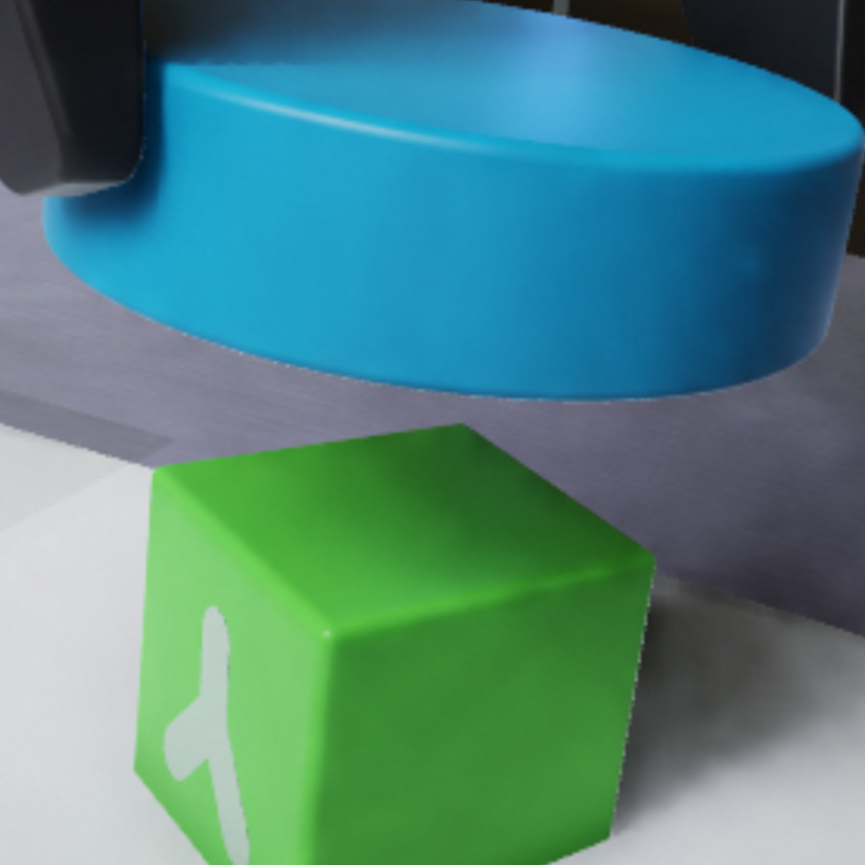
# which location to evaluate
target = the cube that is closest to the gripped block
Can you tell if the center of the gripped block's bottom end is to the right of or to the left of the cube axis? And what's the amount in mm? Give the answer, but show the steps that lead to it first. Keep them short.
Leading end at [458, 261], cube at [406, 509]
Gap along the axis ≈ 19.7 mm
Pushed straight on, it lands at [426, 521]
Its miss has a component of 21.7 px right
Scale that way ≈ 14.15 px/mm
Offset = 21.7 / 14.15 = 1.5 mm
=> 1.5 mm right

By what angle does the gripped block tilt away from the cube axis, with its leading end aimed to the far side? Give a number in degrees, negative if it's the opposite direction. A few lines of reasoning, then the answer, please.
If it were straight, the gripped block would be seen about 73° from end-on
It's seen about 73° from end-on
Its tail end leans 73 - 73 = 0°
=> 0

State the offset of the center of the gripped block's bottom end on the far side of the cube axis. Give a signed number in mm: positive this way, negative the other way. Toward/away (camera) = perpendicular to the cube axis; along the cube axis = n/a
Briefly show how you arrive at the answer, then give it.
Leading end at [458, 261], cube at [406, 509]
Gap along the axis ≈ 19.7 mm
Pushed straight on, it lands at [426, 521]
Its miss has a component of 10.5 px to the near side
Scale that way ≈ 6.01 px/mm
Offset = 10.5 / 6.01 = 1.7 mm
=> -1.7

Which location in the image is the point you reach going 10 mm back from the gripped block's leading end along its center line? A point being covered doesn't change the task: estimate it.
[477, 118]

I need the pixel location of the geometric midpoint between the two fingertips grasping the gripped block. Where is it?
[510, 189]

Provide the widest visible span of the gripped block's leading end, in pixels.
792

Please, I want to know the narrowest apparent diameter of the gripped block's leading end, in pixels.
227

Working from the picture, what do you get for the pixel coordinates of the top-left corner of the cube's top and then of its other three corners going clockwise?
[143, 462], [466, 417], [667, 555], [323, 635]

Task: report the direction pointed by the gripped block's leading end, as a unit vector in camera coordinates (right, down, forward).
[-0.19, 0.94, 0.30]

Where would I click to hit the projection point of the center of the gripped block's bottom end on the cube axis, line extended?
[436, 251]
